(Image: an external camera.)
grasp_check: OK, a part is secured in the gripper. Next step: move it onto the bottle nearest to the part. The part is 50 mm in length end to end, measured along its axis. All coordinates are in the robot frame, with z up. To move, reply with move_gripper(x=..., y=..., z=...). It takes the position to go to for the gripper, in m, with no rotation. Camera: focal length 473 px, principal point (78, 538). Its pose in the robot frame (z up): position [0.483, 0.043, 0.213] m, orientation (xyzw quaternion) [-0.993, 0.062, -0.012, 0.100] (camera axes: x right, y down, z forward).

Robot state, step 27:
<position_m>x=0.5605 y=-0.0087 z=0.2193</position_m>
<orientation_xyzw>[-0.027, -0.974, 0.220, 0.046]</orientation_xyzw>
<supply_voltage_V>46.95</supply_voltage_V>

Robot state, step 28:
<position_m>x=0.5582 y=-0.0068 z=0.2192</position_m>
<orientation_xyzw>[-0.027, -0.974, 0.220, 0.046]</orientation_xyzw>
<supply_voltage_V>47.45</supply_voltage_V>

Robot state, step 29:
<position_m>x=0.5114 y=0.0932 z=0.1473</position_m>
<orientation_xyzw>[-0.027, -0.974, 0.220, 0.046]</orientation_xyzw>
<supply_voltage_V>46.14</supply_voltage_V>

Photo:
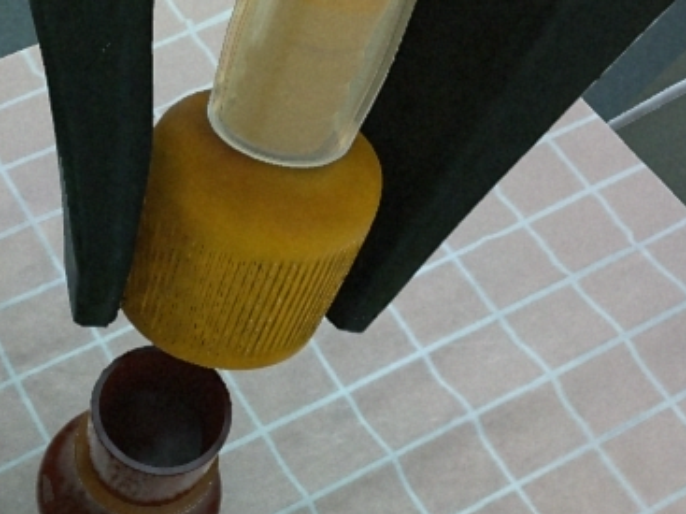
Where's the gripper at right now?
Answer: x=0.5114 y=0.0932 z=0.1473

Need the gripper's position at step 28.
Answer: x=0.5582 y=-0.0068 z=0.2192

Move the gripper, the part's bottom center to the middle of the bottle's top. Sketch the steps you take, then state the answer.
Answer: Now at x=0.5114 y=0.0932 z=0.1473
Move by x=-0.0091 y=-0.0138 z=-0.0089
x: 0.5114 - 0.0091 = 0.5023
y: 0.0932 - 0.0138 = 0.0794
z: 0.1473 - 0.0089 = 0.1384
So: move_gripper(x=0.5023, y=0.0794, z=0.1384)

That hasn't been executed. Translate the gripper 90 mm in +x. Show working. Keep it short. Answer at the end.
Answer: Now at x=0.5114 y=0.0932 z=0.1473
Move by x=0.0900 y=0.0000 z=0.0000
x: 0.5114 + 0.0900 = 0.6014
y: 0.0932 + 0.0000 = 0.0932
z: 0.1473 + 0.0000 = 0.1473
So: move_gripper(x=0.6014, y=0.0932, z=0.1473)
